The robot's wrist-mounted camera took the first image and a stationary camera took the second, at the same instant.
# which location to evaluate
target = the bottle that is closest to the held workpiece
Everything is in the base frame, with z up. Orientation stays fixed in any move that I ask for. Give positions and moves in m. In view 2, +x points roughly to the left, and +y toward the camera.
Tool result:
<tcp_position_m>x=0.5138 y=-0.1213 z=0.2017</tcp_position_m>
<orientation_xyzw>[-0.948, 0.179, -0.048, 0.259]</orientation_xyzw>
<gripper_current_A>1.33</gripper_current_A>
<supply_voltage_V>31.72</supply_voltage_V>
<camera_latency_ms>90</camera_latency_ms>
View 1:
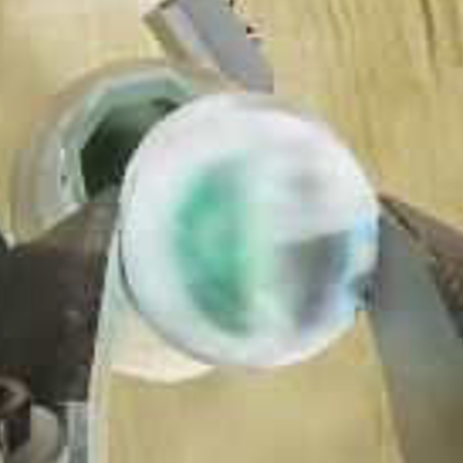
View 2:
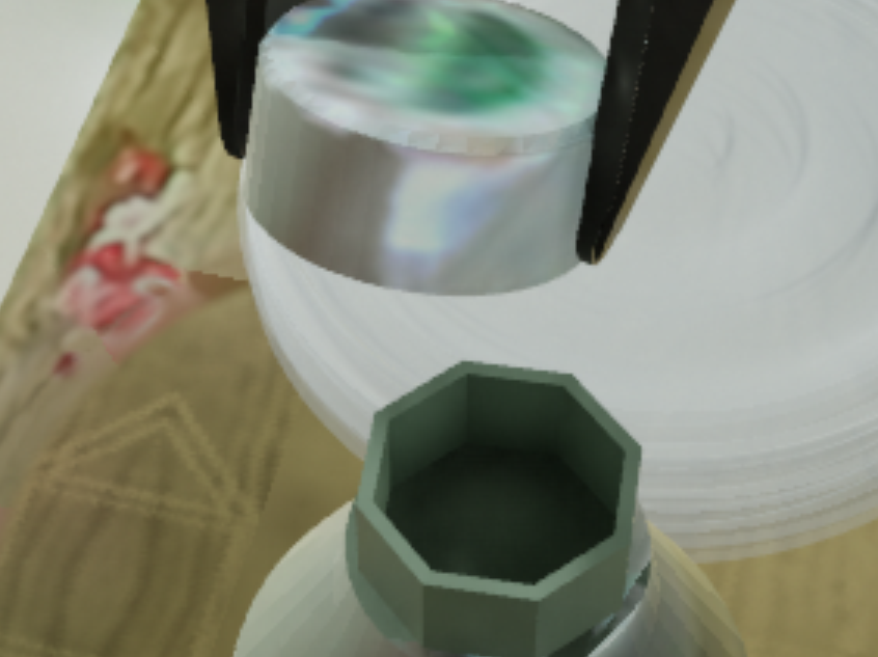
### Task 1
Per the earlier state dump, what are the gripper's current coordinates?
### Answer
x=0.5138 y=-0.1213 z=0.2017
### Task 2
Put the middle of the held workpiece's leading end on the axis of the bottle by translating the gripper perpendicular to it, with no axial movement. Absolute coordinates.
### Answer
x=0.5068 y=-0.1067 z=0.2017
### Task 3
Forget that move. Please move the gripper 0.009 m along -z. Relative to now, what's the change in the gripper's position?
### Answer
x=0.0000 y=0.0000 z=-0.0090
